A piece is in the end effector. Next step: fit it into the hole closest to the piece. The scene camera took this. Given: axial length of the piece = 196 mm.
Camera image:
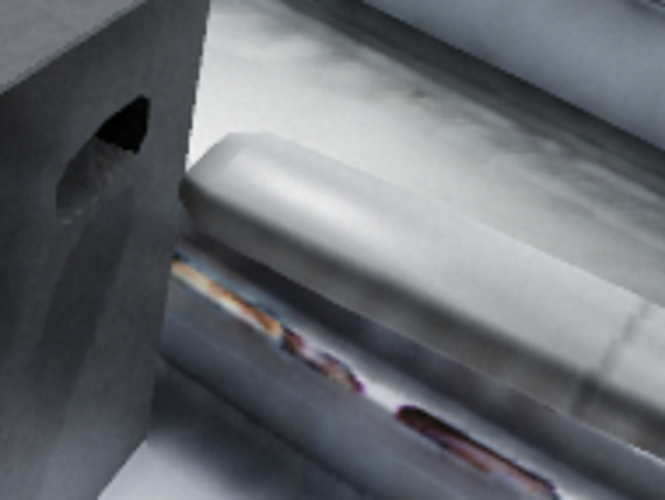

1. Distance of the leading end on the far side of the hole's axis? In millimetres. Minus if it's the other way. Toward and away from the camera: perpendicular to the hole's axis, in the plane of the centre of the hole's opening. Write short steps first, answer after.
Leading end at x=200, y=162, hole at x=104, y=158
Gap along the axis ≈ 10.6 mm
Pushed straight in, it lands at x=134, y=135
Its miss has a component of 18.4 px away from the camera
Scale that way ≈ 2.89 px/mm
Offset = 18.4 / 2.89 = 6.4 mm
Answer: 6.4
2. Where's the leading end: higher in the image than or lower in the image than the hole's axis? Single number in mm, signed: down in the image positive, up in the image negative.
-4.6
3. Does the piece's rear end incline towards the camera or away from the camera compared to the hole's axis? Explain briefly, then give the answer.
If it were straight, the piece would be seen about 71° from end-on
It's seen about 68° from end-on
Its rear end leans 71 - 68 = 3° towards the camera, so its leading end points away from the camera
Answer: towards
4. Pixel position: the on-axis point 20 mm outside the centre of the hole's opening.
x=235, y=214
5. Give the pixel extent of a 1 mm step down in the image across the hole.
7.4
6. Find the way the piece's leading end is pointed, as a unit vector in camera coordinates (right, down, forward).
[-0.83, -0.40, 0.39]
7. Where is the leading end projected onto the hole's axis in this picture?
x=172, y=187
